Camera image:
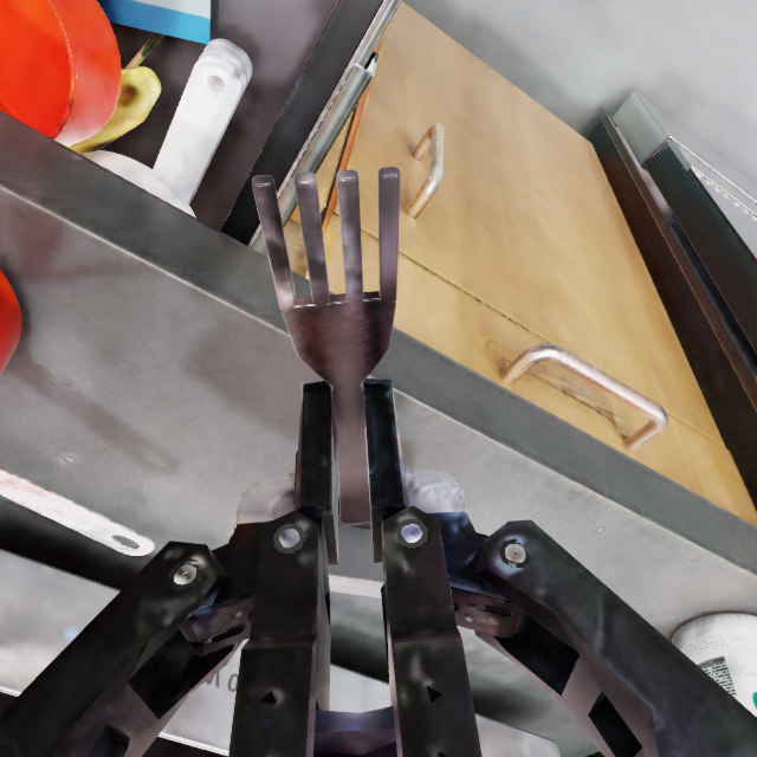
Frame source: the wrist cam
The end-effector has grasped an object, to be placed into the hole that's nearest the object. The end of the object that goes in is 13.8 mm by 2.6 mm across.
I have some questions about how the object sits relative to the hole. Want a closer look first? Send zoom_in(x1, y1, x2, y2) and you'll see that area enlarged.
zoom_in(300, 430, 420, 550)
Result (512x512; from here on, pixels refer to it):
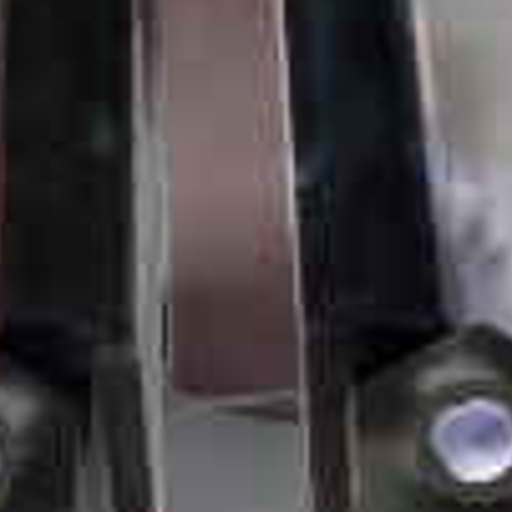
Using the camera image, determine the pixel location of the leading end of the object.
(254,383)
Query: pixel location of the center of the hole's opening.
(230,391)
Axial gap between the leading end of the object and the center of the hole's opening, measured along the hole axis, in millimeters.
Unclear from nearly end-on: probably 0 to 24 mm. A side view would settle it.
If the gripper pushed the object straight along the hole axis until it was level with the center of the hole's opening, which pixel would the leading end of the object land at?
(252,392)
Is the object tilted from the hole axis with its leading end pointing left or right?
Right
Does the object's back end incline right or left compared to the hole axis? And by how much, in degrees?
Left, 5°
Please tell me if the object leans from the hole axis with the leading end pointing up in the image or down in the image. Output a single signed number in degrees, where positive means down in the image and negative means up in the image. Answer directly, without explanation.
6
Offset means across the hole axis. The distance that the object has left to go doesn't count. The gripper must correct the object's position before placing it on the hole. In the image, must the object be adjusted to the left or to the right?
To the left
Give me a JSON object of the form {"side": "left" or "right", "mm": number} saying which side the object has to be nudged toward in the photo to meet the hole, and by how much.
{"side": "left", "mm": 2}
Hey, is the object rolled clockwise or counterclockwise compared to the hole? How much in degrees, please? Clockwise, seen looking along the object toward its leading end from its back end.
Counterclockwise, 12°
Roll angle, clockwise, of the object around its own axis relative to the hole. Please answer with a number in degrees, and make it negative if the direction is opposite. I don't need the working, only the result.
-12
